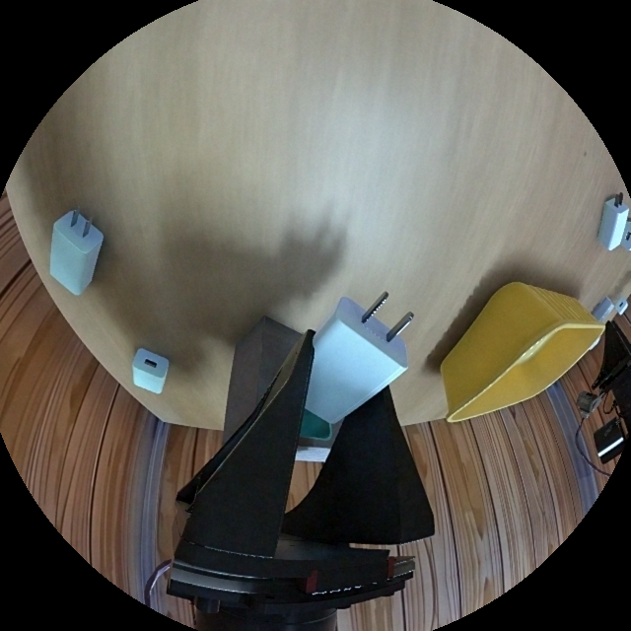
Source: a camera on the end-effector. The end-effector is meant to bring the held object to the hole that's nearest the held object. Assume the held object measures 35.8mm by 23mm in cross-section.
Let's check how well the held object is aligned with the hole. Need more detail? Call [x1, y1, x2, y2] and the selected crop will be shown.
[150, 160, 490, 500]
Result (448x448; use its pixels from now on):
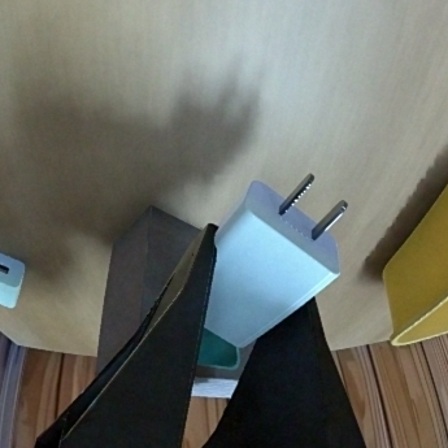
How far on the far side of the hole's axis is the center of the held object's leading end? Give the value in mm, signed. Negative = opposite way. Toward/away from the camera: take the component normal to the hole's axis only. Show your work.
Leading end at (213, 306), hole at (203, 334)
Gap along the axis ≈ 25.4 mm
Pushed straight in, it lands at (175, 326)
Its miss has a component of 21.3 px closer to the camera
Scale that way ≈ 1.65 px/mm
Offset = 21.3 / 1.65 = 12.9 mm
Final answer: -12.9
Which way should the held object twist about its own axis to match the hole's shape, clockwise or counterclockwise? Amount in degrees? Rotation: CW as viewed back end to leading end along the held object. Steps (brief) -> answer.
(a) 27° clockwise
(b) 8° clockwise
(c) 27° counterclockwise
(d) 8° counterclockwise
Across its leading end, its midline runs from (174, 280) to (250, 329)
Matched to the hole, that would run from (170, 297) to (250, 313)
So it's rolled about 27° clockwise
Final answer: c
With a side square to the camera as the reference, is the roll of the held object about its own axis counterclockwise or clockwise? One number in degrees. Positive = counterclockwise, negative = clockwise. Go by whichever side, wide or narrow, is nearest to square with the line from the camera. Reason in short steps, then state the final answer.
Across its leading end, its midline runs from (174, 280) to (250, 329)
Square to the camera, that would run from (181, 272) to (245, 339)
So it's rolled about 19° counterclockwise
Final answer: 19
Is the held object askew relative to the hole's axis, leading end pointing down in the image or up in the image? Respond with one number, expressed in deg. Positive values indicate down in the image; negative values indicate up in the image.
10
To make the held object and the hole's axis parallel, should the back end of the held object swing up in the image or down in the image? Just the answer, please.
down
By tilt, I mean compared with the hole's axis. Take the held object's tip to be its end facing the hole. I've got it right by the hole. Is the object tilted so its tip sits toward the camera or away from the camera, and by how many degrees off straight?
Tip away from the camera, 4°
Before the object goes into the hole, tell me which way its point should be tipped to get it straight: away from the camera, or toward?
Toward
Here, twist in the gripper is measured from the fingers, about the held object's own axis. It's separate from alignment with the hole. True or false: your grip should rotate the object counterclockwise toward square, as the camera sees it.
True
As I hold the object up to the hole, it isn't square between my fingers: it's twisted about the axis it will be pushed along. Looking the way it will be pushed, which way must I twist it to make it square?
Counterclockwise
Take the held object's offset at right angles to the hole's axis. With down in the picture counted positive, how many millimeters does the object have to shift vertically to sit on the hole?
8.8 mm
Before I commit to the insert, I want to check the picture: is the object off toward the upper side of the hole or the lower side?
It's off toward the upper side in the picture.
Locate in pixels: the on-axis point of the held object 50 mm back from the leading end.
(302, 219)
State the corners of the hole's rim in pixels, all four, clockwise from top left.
(166, 295), (233, 315), (238, 368), (165, 356)
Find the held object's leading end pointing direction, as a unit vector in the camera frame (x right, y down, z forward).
[-0.53, 0.69, 0.50]
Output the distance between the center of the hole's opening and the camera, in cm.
14.5 cm
